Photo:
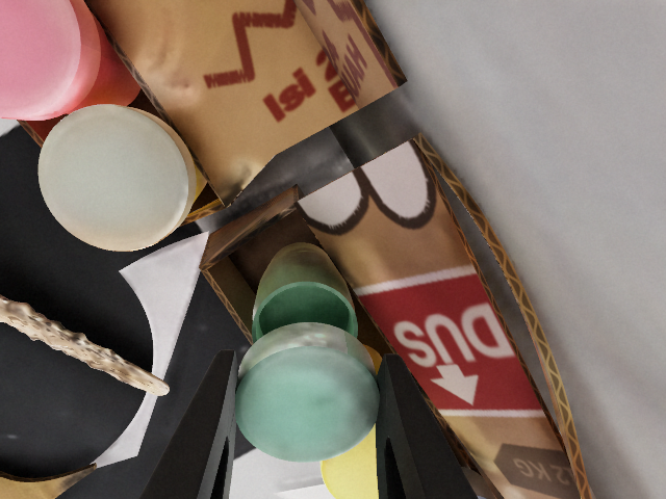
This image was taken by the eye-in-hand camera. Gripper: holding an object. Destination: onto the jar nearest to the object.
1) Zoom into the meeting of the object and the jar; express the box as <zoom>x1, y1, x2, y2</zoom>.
<zoom>170, 220, 430, 480</zoom>
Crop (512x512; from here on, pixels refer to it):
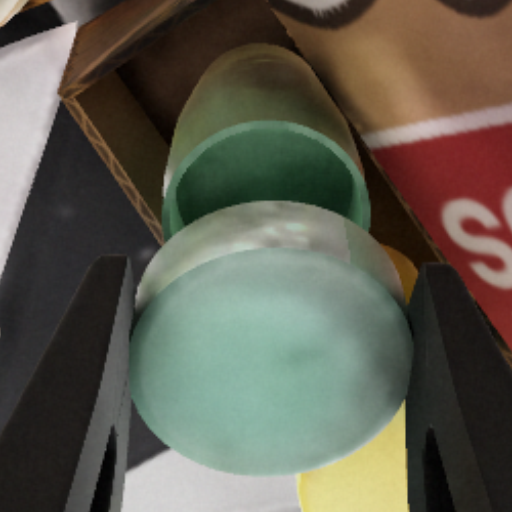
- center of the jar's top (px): [267, 219]
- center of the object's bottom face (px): [270, 315]
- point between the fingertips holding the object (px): [275, 283]
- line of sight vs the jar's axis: 24°
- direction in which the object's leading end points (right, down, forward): [-0.07, -0.37, 0.93]
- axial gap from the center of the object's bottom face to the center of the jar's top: 0.84 cm
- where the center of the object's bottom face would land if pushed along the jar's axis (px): [268, 279]
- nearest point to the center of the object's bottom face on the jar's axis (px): [269, 251]
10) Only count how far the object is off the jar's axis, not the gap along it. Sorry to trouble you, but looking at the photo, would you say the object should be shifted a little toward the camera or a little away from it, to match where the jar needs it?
toward
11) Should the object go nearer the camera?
Yes
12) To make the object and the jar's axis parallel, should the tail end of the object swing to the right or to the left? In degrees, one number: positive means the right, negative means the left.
2
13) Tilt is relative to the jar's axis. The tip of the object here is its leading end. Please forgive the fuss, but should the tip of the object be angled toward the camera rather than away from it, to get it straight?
No
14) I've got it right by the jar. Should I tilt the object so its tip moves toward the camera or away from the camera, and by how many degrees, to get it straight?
Tip away from the camera, 8°
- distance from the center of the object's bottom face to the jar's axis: 0.80 cm
